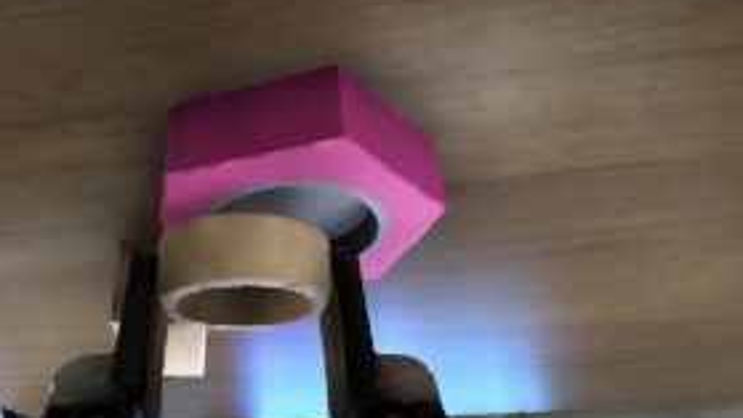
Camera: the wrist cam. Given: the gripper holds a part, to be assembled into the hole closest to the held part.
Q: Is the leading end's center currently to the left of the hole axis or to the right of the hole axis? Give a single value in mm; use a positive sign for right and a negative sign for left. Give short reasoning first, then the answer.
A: Leading end at [243, 249], hole at [291, 236]
Gap along the axis ≈ 5.6 mm
Pushed straight in, it lands at [243, 229]
Its miss has a component of 47.4 px left
Scale that way ≈ 4.01 px/mm
Offset = 47.4 / 4.01 = 11.8 mm
Answer: -11.8
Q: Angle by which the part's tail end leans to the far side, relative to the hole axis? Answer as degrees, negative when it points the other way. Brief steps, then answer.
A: If it were straight, the part would be seen about 61° from end-on
It's seen about 67° from end-on
Its tail end leans 67 - 61 = 6° to the far side, so its leading end points to the near side
Answer: 6
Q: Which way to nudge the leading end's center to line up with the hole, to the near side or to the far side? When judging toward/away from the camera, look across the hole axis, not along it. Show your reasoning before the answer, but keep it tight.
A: Leading end at [243, 249], hole at [291, 236]
Gap along the axis ≈ 5.6 mm
Pushed straight in, it lands at [243, 229]
Its miss has a component of 8.3 px to the near side
Scale that way ≈ 2.04 px/mm
Offset = 8.3 / 2.04 = 4.1 mm
Answer: Far side
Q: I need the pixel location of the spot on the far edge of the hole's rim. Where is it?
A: [289, 274]
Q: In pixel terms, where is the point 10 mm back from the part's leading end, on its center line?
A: [244, 288]
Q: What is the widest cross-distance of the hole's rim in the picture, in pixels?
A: 173 px
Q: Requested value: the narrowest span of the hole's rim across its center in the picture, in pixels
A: 87 px
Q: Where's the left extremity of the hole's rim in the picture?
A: [205, 238]
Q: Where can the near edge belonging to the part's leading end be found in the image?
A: [238, 211]
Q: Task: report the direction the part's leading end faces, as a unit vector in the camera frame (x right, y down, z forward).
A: [-0.02, -0.94, 0.35]
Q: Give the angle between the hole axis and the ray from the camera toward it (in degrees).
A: 60 degrees
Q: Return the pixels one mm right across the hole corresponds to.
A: 4.0
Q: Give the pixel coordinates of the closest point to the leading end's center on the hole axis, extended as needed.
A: [292, 256]
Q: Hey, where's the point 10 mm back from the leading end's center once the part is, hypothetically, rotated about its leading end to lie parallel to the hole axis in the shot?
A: [243, 287]
